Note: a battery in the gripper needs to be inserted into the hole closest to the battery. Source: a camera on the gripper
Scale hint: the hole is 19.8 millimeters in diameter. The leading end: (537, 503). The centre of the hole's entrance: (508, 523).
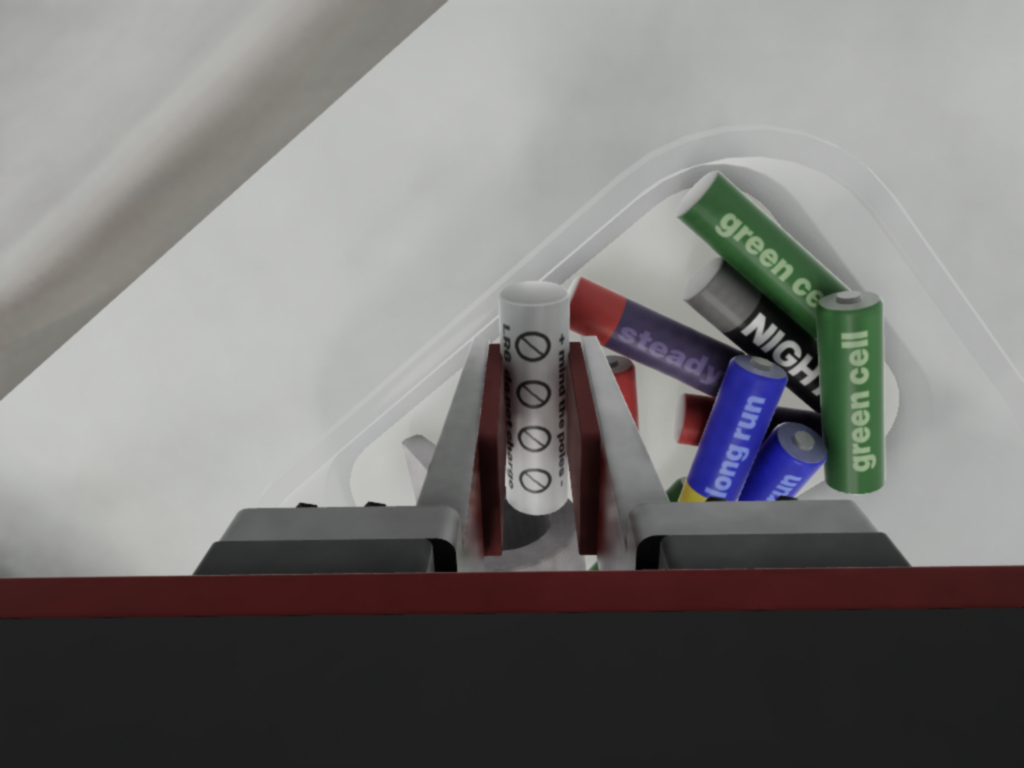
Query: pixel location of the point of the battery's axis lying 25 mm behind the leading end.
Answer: (535, 405)

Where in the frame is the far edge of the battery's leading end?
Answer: (534, 487)

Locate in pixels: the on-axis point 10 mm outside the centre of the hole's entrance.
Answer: (502, 486)

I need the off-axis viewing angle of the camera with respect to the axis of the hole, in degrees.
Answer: 55

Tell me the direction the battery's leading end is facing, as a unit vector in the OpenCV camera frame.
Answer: [0.03, 0.90, 0.44]

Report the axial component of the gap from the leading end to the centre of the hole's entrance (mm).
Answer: 4.5

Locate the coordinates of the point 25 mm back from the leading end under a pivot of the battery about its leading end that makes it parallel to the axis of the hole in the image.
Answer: (521, 404)

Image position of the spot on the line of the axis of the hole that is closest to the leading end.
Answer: (505, 506)

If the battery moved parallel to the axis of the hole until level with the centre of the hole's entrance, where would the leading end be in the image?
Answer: (540, 519)

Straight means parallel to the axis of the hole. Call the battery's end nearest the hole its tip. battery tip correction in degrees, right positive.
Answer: 7

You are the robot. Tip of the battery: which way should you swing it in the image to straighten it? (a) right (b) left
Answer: a

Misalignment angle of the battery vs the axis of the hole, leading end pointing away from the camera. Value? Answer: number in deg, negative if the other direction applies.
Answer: 3

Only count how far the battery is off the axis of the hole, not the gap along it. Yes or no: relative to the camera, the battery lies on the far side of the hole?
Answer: No

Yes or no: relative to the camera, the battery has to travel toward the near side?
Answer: No
